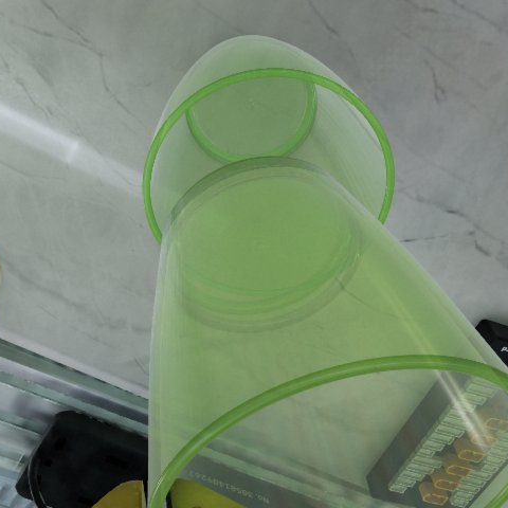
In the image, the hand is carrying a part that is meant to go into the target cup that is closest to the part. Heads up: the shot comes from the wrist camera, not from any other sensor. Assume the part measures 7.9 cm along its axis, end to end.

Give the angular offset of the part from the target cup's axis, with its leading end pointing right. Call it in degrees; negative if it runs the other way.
-7
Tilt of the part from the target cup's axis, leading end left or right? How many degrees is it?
Left, 7°
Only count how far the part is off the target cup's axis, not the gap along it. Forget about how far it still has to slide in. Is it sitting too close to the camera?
Yes
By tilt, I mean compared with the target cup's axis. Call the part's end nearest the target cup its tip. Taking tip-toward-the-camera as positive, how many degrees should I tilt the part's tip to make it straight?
-8 degrees
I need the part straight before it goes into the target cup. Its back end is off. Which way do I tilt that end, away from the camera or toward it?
Toward the camera.
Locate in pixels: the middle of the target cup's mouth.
(269, 195)
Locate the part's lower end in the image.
(257, 238)
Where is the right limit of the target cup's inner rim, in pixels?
(388, 173)
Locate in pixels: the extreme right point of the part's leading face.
(351, 214)
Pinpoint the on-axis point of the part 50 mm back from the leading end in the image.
(306, 377)
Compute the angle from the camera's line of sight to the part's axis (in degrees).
40°
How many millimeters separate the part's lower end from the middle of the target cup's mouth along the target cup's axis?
36.7 mm
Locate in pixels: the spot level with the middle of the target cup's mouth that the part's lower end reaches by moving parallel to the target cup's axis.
(248, 180)
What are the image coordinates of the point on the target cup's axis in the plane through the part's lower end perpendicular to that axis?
(281, 254)
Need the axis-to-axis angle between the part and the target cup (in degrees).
11°
